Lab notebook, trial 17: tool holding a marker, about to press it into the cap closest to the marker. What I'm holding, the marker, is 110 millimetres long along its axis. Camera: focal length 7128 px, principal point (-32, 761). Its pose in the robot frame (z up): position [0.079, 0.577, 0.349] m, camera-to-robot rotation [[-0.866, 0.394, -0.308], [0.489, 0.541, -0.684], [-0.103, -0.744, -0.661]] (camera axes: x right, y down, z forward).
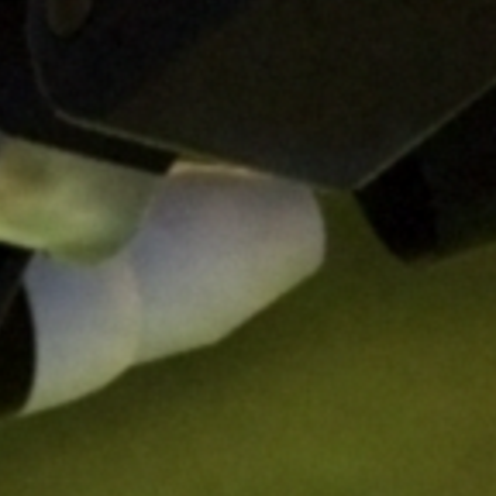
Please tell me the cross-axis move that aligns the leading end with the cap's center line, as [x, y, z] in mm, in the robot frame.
[0.1, 6.1, 5.6]

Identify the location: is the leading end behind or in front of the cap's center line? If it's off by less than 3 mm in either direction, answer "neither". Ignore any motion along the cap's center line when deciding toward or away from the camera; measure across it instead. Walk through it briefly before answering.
Leading end at (297, 222), cap at (389, 178)
Gap along the axis ≈ 5.1 mm
Pushed straight in, it lands at (353, 197)
Its miss has a component of 40.7 px away from the viewer
Scale that way ≈ 4.91 px/mm
Offset = 40.7 / 4.91 = 8.3 mm
So: behind

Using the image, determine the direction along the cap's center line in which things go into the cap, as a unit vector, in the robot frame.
[-1.00, 0.00, 0.02]

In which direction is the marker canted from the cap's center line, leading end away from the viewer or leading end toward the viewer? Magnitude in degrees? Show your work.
If it were straight, the marker would be seen about 68° from end-on
It's seen about 61° from end-on
Its rear end leans 68 - 61 = 7° toward the viewer, so its leading end points away from the viewer
So: 7° away

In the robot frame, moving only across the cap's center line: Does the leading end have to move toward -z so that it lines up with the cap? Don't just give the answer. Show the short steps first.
Move toward the bottom of the picture ≈ -0.2 mm, along [-0.01, 0.66, -0.75]
Move away from the viewer ≈ -8.3 mm, along [-0.01, -0.75, -0.66]
z: -0.2 × -0.75 + -8.3 × -0.66 = 5.6 mm
So: no

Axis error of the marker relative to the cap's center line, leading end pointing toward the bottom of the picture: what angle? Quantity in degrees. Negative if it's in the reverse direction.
8

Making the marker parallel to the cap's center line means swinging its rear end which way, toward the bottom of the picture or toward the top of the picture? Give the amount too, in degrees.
8° down
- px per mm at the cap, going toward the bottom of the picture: 13.0
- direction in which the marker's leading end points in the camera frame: [0.87, -0.26, 0.42]
